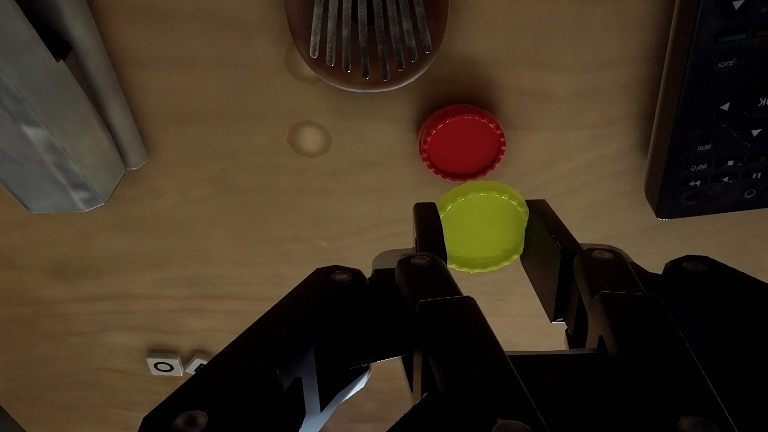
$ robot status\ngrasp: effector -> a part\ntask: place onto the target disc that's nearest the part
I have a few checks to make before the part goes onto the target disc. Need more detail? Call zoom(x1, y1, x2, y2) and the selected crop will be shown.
zoom(350, 40, 610, 300)
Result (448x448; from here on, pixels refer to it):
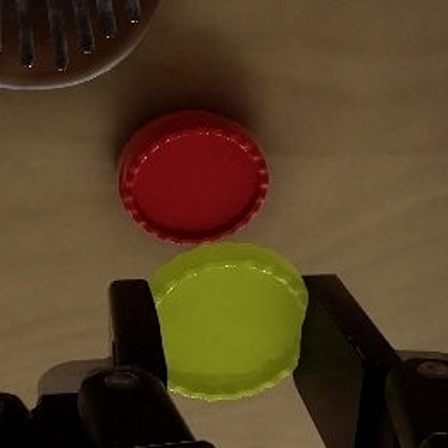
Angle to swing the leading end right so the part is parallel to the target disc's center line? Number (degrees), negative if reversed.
2
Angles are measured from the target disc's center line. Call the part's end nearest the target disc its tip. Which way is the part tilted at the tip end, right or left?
Left
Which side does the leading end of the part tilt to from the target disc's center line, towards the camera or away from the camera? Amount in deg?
Away, 6°
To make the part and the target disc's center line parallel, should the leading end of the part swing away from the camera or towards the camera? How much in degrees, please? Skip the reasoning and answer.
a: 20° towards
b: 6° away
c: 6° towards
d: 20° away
c
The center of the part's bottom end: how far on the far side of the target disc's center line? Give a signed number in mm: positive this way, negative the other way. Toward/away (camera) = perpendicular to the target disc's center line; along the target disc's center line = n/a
-3.7
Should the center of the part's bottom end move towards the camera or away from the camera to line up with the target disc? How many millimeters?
Away, 3.7 mm
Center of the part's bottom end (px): (221, 314)
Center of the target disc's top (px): (196, 189)
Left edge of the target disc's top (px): (125, 202)
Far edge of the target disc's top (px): (205, 244)
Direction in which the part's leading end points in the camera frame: [-0.01, -0.58, 0.82]
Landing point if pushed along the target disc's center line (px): (196, 175)
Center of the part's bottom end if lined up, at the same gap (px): (220, 329)
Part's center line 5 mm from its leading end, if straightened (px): (224, 333)
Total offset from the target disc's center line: 3.7 mm
